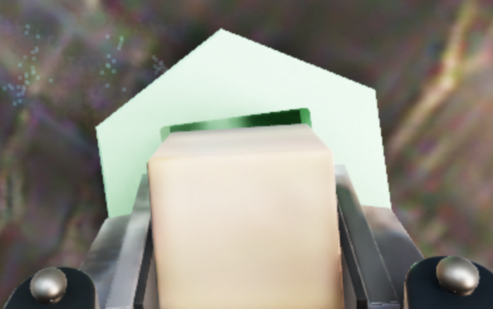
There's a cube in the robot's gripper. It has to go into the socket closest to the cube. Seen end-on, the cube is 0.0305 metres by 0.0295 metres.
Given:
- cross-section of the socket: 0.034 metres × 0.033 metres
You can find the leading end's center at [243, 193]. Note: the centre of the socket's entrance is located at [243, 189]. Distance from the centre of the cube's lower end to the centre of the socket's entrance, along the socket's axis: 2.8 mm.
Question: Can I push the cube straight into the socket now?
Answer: No. Twist the cube 4° anticlockwise, as seen from its back end. Then guide it straight in.
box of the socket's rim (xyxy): [159, 107, 329, 269]
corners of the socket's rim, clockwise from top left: [159, 127], [309, 107], [329, 253], [179, 269]
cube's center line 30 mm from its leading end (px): [244, 236]
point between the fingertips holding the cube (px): [244, 208]
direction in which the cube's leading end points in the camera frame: [0.11, -0.03, 0.99]
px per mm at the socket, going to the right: 4.5
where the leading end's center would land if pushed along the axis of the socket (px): [242, 190]
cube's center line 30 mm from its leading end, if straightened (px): [247, 235]
